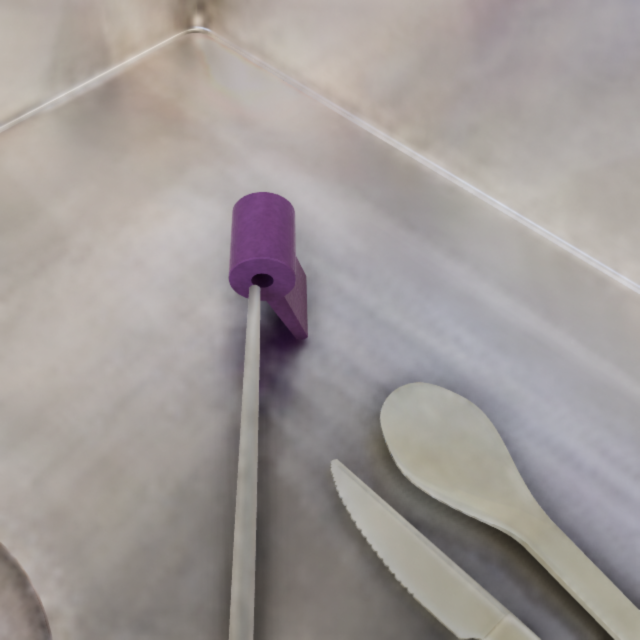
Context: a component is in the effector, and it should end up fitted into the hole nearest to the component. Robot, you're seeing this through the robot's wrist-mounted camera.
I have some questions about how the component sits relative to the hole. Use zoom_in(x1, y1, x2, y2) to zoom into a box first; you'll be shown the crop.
zoom_in(190, 240, 310, 360)
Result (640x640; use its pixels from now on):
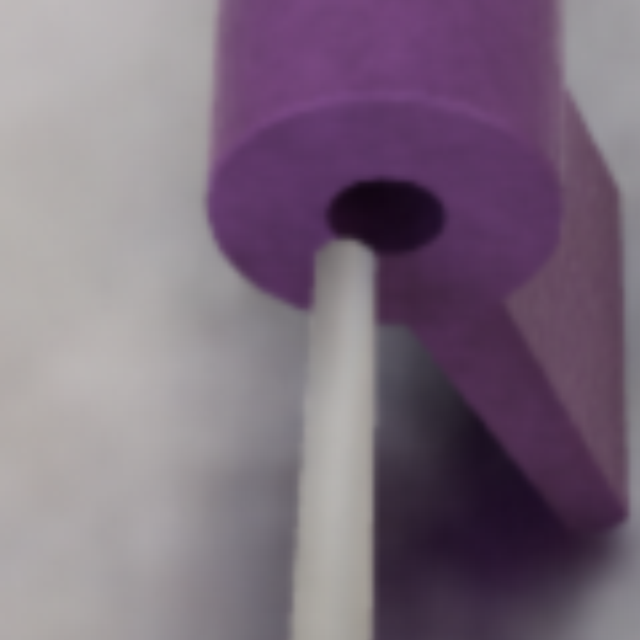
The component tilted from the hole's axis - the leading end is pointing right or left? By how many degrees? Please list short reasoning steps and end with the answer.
Leading end at (346, 249)
10 mm back along its center line: (340, 393)
If it were straight, that would be at (342, 384)
The difference has a component of 1.3 px left
At about 17.36 px/mm, that's 1.3 / 17.36 = 0.1 mm
Its tail end leans asin(0.1 / 10) = 1° that way, so its leading end points right
Answer: right, 1 degree
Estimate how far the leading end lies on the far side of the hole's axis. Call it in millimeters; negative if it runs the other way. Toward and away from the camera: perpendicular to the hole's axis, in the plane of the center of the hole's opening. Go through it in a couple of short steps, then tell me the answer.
Leading end at (346, 249), hole at (386, 216)
Gap along the axis ≈ 1.1 mm
Pushed straight in, it lands at (346, 235)
Its miss has a component of 19.5 px away from the camera
Scale that way ≈ 10.62 px/mm
Offset = 19.5 / 10.62 = 1.8 mm
Answer: 1.8
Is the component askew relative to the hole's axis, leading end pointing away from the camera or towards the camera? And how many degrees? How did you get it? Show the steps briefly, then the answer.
If it were straight, the component would be seen about 51° from end-on
It's seen about 56° from end-on
Its tail end leans 56 - 51 = 5° away from the camera, so its leading end points towards the camera
Answer: towards, 5 degrees
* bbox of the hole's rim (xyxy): [326, 178, 445, 253]
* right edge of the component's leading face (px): (376, 250)
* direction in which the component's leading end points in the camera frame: [-0.02, -0.86, 0.51]
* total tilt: 5 degrees
